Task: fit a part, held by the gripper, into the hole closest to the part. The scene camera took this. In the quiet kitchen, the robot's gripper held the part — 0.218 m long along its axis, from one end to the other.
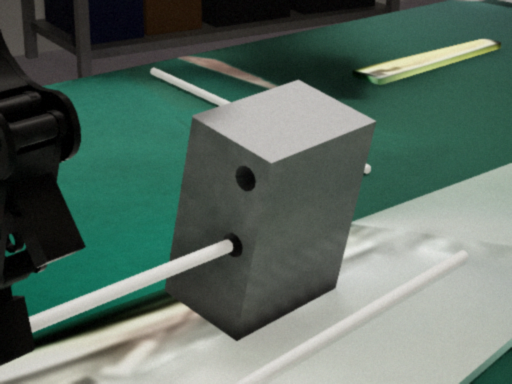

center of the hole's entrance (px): [232, 245]
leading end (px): [229, 245]
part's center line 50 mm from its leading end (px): [129, 285]
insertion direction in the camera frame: [0.66, -0.28, 0.70]
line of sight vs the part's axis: 44°
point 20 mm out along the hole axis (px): [193, 263]
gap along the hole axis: 2 mm
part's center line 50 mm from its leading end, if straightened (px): [125, 292]
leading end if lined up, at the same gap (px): [229, 246]
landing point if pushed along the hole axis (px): [232, 243]
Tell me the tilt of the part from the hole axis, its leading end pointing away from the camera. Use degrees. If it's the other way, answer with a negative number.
4
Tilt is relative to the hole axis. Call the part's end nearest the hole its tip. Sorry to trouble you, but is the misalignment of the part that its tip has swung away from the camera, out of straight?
Yes
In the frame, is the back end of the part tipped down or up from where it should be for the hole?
up
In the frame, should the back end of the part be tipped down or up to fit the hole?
down
